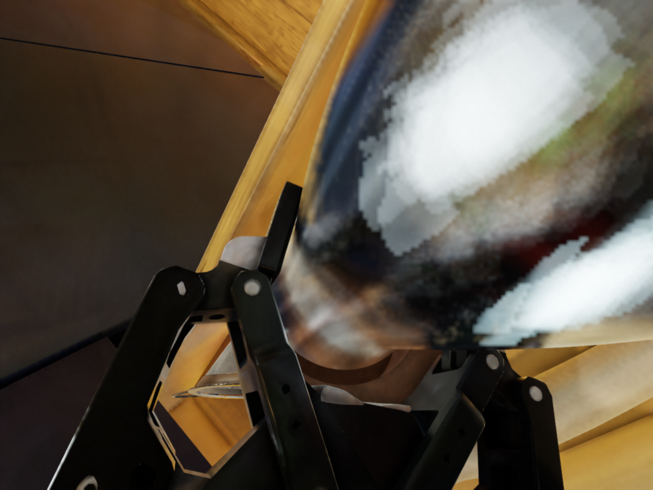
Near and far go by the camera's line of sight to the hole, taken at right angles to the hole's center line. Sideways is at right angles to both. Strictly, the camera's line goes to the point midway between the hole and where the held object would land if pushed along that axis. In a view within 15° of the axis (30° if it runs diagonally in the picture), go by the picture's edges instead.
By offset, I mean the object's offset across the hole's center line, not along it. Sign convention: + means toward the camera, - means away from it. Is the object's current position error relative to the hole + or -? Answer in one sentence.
The error is -.
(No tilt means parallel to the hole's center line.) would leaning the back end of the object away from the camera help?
yes
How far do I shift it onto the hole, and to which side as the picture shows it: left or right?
3.2 mm to the right
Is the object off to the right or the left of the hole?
It's off to the left.
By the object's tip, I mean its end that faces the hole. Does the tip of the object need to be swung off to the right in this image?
Yes.
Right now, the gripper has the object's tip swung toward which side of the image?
Left
